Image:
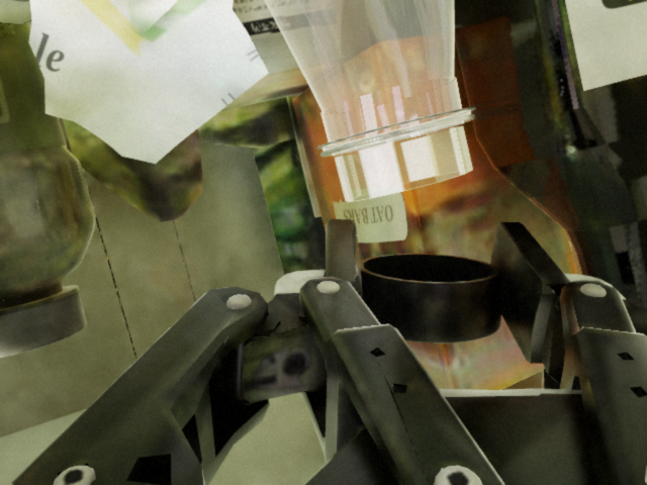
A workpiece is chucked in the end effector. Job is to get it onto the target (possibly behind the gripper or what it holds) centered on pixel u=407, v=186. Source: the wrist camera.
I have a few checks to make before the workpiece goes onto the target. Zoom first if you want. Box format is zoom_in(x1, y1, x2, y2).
zoom_in(330, 150, 560, 380)
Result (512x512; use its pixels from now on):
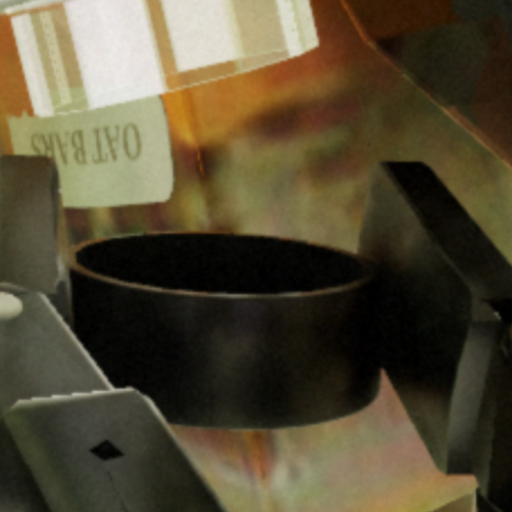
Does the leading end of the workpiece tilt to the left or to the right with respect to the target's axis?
Right
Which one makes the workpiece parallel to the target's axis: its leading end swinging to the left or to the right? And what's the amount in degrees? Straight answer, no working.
14° left
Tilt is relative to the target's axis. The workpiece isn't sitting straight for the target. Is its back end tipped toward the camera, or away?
Away
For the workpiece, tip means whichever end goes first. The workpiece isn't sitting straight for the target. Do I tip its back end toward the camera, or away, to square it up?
Toward
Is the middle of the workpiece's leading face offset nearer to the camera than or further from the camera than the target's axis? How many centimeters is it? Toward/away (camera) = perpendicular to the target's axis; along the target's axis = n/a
Hard to tell from this view: somewhere between 0.20 cm nearer and 1.80 cm further. A closer look or another angle would help.
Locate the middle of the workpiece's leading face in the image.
(218, 258)
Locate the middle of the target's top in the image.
(173, 82)
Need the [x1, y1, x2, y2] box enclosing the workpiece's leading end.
[60, 227, 382, 297]
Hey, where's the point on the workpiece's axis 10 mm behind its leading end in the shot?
(215, 337)
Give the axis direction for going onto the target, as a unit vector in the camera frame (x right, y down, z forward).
[-0.24, -0.97, -0.11]
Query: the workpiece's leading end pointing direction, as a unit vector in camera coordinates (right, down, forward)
[0.00, -0.98, -0.18]
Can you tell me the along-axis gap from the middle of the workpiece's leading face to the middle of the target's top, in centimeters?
2.23
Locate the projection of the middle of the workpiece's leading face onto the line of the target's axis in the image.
(214, 267)
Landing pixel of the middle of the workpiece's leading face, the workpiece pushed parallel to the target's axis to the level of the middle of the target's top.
(178, 79)
